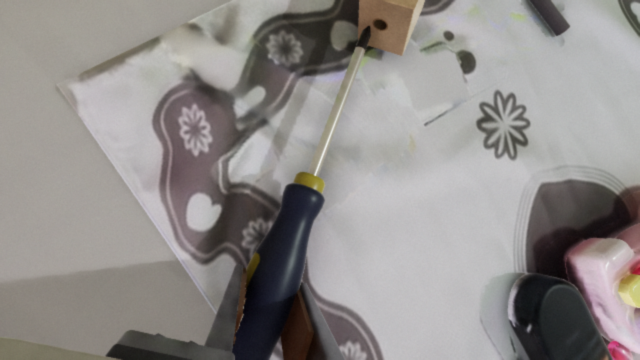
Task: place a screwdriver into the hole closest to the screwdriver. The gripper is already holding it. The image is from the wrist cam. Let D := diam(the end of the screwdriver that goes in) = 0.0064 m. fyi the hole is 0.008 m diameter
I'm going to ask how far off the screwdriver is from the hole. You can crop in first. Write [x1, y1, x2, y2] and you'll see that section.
[320, 0, 420, 100]
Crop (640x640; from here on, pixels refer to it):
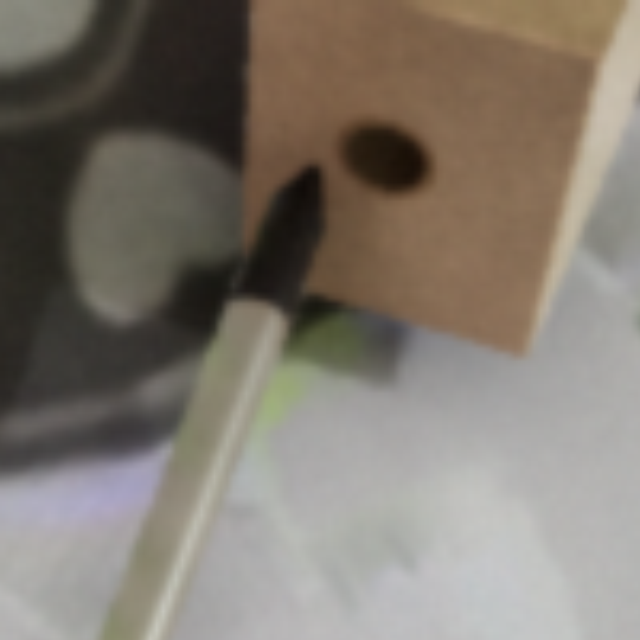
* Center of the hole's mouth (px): (385, 158)
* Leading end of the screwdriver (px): (314, 169)
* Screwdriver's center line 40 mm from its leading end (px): (174, 534)
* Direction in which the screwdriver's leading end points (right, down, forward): [0.35, -0.92, 0.19]
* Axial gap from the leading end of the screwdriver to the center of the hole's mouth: 2.1 mm
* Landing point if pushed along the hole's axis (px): (322, 152)
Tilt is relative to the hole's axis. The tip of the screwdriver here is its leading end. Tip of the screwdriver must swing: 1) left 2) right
2
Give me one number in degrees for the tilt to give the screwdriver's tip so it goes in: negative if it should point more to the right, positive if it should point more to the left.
-3°
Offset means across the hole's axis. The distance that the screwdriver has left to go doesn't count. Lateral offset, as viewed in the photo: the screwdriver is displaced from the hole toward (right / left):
Left
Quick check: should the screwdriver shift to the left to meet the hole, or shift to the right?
It should shift to the right.
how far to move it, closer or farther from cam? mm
closer, 2.9 mm
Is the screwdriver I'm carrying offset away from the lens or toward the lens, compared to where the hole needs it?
It's offset away from the lens.
